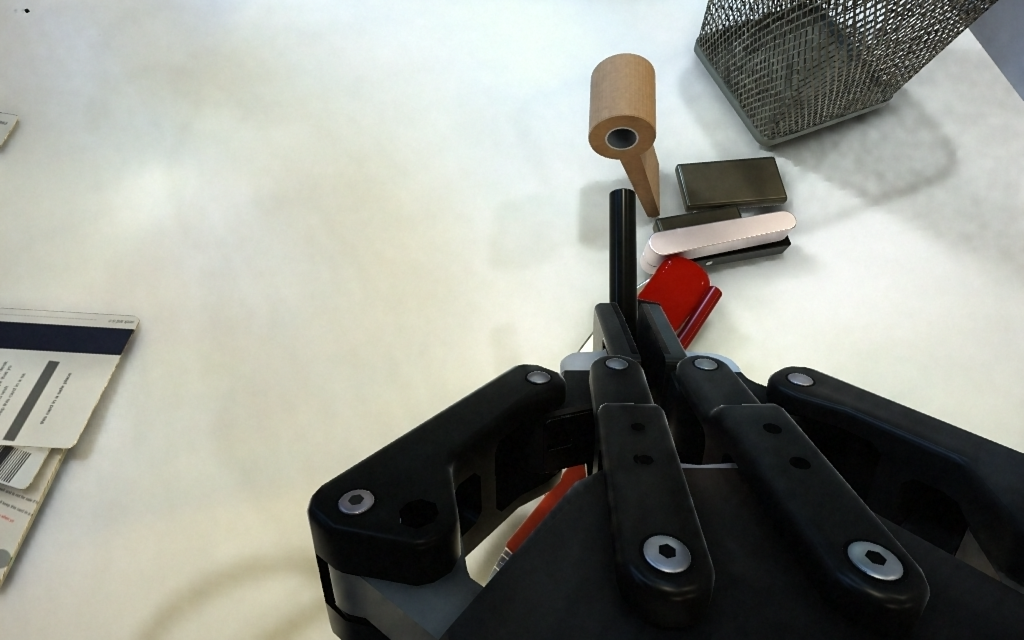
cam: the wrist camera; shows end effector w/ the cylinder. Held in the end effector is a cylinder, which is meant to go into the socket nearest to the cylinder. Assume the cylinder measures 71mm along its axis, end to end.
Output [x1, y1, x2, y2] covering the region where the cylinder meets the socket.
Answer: [520, 70, 760, 310]
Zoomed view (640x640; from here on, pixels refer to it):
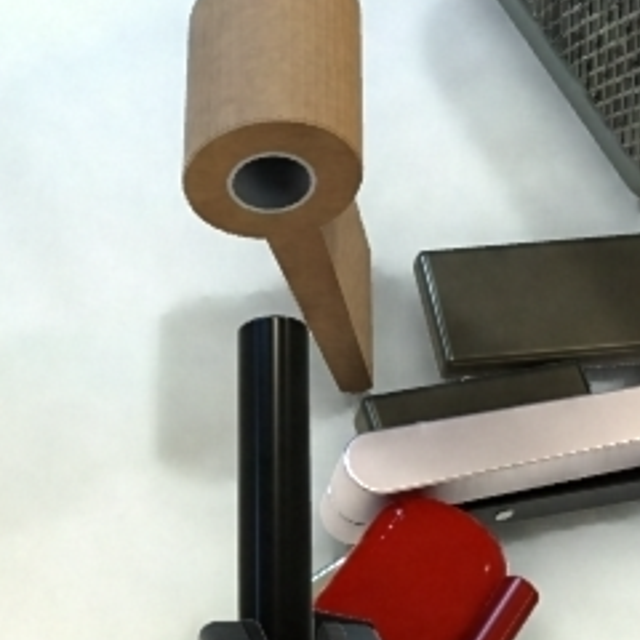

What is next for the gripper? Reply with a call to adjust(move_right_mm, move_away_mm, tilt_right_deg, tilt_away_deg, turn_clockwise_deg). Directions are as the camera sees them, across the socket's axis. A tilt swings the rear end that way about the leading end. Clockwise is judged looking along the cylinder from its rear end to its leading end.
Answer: adjust(-0.4, 6.5, -1, -12, 0)
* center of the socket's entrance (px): (271, 183)
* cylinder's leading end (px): (272, 328)
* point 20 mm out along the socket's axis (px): (269, 309)
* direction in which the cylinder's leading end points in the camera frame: [0.03, -0.99, 0.17]
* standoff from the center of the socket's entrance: 27.4 mm
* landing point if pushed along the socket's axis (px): (275, 149)
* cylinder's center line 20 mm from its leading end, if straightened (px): (271, 473)
